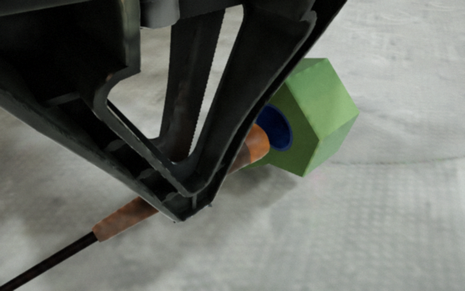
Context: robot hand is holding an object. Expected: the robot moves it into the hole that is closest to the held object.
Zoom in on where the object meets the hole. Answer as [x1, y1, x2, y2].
[230, 80, 330, 180]
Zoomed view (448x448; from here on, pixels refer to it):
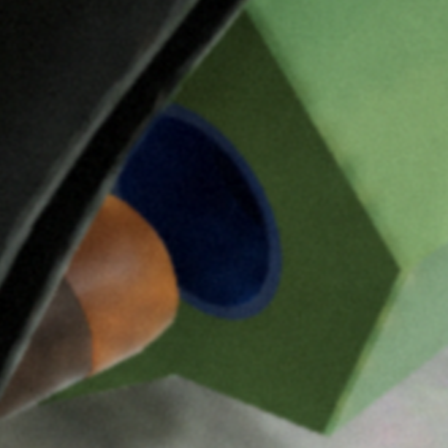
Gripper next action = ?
Shift the object 1.7 mm away from the camera. Then guide it straight in.
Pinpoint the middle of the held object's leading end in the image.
(138, 253)
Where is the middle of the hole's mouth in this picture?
(189, 212)
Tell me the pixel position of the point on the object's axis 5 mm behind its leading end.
(93, 280)
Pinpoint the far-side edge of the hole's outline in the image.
(140, 242)
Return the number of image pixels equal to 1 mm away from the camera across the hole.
6.7
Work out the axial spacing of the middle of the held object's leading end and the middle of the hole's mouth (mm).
7.6
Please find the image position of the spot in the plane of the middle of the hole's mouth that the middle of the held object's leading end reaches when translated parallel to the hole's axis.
(203, 213)
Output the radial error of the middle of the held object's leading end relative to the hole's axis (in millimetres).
1.9
